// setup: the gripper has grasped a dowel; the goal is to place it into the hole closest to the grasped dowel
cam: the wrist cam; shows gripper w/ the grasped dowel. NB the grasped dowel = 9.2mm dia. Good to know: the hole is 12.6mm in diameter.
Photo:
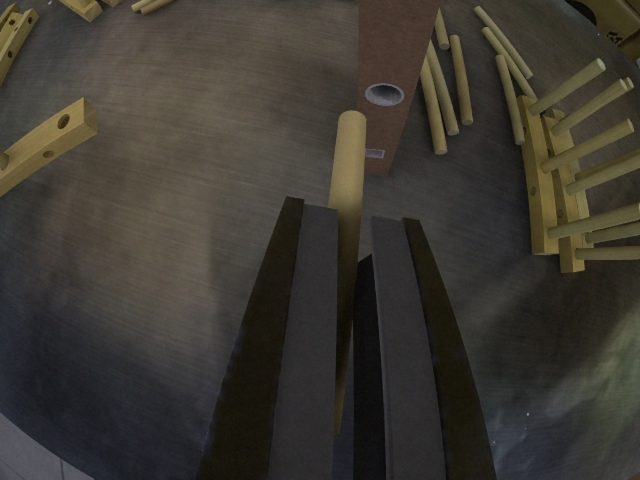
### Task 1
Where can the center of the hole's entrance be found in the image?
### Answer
(384, 95)
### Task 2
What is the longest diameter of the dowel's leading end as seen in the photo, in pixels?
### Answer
28
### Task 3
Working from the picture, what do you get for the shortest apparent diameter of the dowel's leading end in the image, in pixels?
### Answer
19
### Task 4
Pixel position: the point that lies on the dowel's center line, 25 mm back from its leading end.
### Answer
(347, 179)
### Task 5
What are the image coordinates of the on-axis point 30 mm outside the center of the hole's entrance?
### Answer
(381, 166)
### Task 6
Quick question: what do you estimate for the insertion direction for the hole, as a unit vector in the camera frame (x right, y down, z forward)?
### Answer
[0.12, -0.98, 0.14]
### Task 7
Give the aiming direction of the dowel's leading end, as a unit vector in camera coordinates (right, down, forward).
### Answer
[0.12, -0.92, 0.38]
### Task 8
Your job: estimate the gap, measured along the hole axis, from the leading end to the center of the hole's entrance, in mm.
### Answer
16.2
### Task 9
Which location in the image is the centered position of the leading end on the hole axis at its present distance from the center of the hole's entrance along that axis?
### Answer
(383, 131)
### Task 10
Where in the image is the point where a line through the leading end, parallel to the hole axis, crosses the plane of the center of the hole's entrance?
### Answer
(355, 82)
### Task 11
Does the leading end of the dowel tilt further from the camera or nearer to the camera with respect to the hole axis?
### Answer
Further
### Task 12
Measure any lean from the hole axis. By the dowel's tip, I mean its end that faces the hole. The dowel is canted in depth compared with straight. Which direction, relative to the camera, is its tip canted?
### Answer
Away from the camera
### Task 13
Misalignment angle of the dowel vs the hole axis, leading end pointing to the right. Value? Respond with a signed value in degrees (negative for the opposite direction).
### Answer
-1
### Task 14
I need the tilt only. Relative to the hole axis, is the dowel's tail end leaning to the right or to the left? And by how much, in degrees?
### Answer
1° right
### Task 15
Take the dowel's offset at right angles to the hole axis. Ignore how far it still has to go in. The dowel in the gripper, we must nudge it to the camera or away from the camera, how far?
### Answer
Away from the camera, 6.5 mm.
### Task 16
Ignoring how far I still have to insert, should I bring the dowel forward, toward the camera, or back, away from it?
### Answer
I should bring it back.
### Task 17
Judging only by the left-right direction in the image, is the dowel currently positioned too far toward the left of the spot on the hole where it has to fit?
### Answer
Yes
